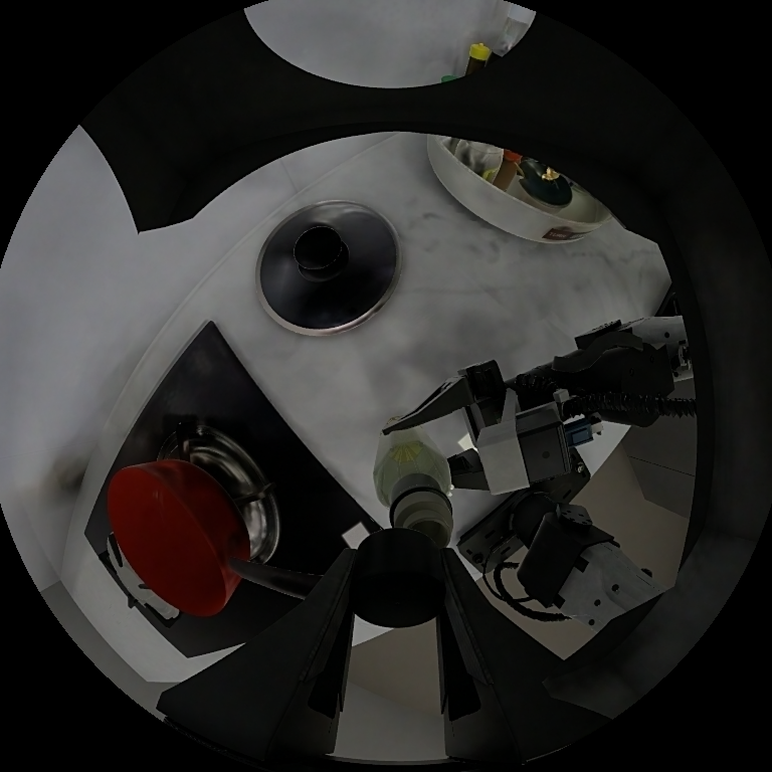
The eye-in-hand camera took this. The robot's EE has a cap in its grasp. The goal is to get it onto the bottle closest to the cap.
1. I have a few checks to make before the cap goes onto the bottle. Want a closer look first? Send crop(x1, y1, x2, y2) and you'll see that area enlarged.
crop(330, 470, 510, 650)
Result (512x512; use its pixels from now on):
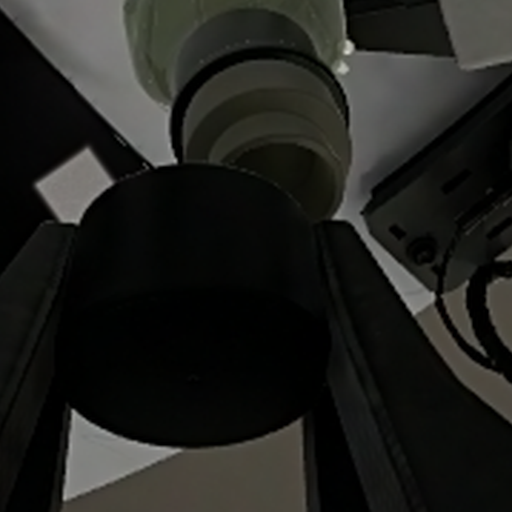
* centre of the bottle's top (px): [276, 194]
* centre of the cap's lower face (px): [193, 251]
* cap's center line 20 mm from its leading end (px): [193, 367]
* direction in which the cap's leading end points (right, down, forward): [0.03, -0.12, 0.99]
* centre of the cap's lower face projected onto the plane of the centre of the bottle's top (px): [192, 219]
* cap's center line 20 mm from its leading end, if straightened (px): [196, 353]
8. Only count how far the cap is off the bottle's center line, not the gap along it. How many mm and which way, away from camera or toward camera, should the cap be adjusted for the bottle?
2.4 mm toward the camera.
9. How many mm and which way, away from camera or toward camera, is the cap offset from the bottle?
2.4 mm away from the camera.
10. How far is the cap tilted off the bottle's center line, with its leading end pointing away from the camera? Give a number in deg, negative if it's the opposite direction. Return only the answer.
-7
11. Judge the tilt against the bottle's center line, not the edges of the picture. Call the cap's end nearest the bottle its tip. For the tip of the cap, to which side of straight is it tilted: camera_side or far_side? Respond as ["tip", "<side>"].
["tip", "camera_side"]
